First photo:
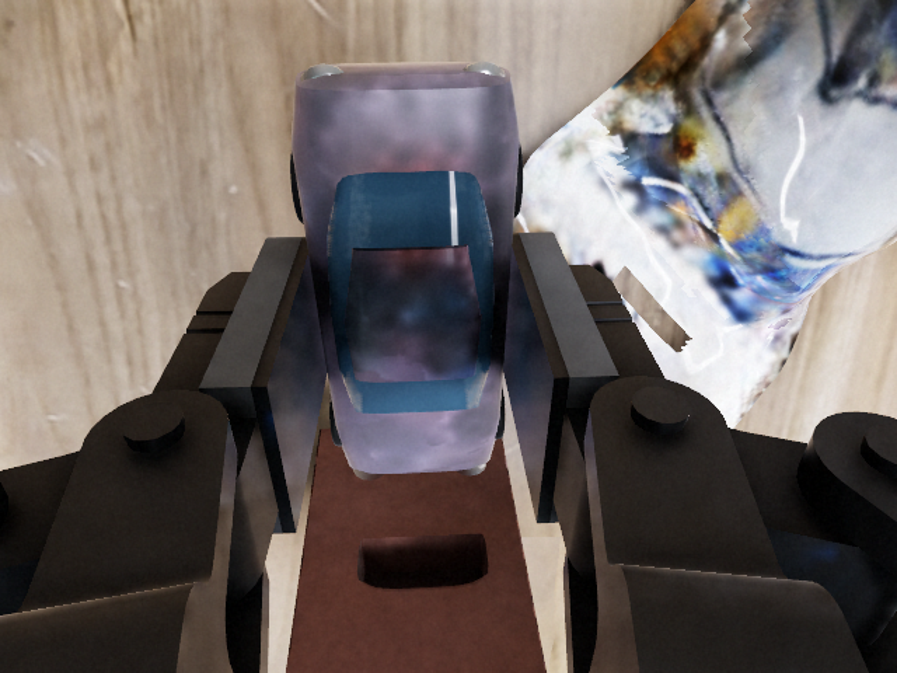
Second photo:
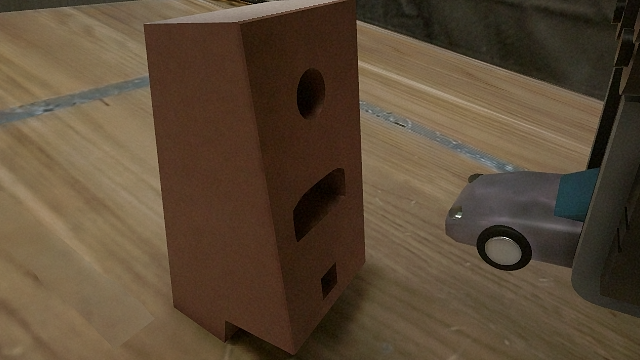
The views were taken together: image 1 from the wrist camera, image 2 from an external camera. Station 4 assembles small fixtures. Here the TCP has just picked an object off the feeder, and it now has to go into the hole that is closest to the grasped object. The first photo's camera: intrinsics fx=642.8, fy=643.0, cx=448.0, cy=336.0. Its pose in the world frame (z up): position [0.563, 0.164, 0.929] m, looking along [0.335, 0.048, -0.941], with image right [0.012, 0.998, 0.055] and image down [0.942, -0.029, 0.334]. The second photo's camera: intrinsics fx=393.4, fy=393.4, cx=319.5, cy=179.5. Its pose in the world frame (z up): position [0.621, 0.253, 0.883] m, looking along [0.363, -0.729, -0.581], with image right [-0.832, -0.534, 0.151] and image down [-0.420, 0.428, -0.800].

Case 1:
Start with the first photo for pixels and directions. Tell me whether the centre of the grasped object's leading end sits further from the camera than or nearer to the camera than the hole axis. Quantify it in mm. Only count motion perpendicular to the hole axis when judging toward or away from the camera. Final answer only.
Nearer, 9.3 mm
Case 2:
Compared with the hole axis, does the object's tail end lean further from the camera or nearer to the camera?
Nearer
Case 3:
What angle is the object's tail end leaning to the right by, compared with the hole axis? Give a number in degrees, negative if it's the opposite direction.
0
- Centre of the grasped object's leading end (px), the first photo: (420,467)
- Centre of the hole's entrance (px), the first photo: (422,560)
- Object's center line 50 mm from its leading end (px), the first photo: (410,231)
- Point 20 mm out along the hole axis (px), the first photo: (421,504)
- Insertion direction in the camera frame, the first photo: [0.00, 0.82, 0.58]
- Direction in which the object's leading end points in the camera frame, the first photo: [0.00, 0.78, 0.63]
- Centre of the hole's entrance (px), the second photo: (321,199)
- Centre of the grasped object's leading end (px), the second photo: (454,203)
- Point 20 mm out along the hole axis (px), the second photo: (379,214)
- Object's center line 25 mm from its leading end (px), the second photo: (568,221)
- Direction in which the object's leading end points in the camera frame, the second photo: [-0.84, -0.13, 0.53]
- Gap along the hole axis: 41.1 mm
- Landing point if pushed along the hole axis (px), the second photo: (319,173)
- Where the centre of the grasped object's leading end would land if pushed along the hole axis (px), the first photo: (424,596)
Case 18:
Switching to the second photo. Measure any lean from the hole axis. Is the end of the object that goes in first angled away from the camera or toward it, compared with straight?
away
